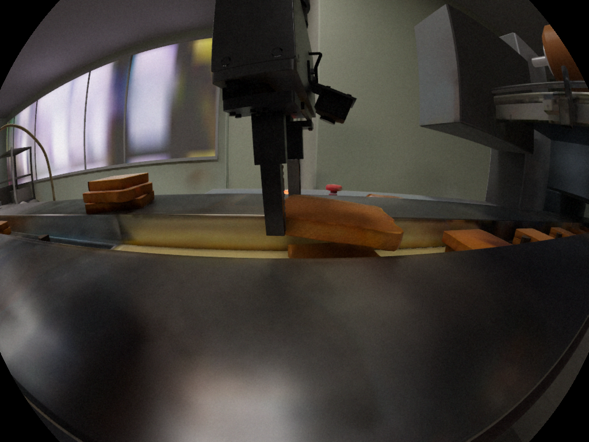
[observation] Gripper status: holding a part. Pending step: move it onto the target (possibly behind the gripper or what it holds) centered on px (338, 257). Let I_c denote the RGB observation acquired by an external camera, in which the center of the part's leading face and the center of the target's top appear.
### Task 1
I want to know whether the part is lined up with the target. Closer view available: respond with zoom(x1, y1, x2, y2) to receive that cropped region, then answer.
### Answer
zoom(250, 150, 460, 360)
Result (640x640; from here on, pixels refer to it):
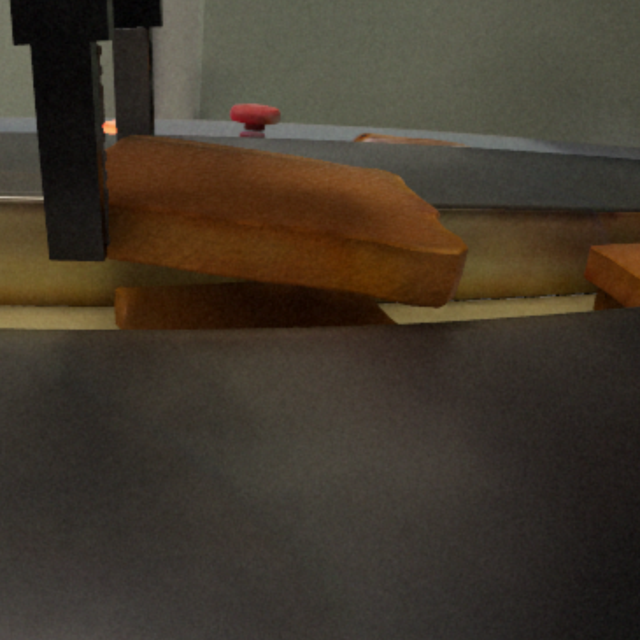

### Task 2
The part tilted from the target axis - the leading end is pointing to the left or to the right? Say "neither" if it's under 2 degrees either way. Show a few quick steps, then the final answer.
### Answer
Leading end at [260, 229]
10 mm back along its center line: [266, 193]
If it were straight, that would be at [263, 192]
The difference has a component of 2.4 px to the right
At about 3.85 px/mm, that's 2.4 / 3.85 = 0.6 mm
Its top leans asin(0.6 / 10) = 3° that way, so its leading end points to the left
=> left

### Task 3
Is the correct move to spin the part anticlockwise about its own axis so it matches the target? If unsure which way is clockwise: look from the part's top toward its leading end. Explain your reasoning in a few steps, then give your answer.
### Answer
Across its leading end, its midline runs from [91, 203] to [428, 255]
Matched to the target, that would run from [84, 221] to [410, 236]
So it's rolled about 18° clockwise
=> yes

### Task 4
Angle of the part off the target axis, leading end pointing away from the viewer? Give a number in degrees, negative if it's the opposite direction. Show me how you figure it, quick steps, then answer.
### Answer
If it were straight, the part would be seen about 72° from end-on
It's seen about 72° from end-on
Its top leans 72 - 72 = 0°
=> 0

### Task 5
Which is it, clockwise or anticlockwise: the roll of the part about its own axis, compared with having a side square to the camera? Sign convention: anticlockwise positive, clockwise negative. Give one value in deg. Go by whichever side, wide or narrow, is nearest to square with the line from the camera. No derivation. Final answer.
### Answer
1

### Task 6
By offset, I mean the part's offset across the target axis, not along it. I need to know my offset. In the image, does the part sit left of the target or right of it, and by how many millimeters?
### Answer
Left of it, 4.8 mm

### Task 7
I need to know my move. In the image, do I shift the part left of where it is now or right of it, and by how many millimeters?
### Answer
Right of it, 4.8 mm
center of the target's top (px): [267, 326]
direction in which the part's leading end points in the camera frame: [-0.09, 0.94, 0.32]
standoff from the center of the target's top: 28.3 mm
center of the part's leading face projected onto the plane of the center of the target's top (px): [250, 326]
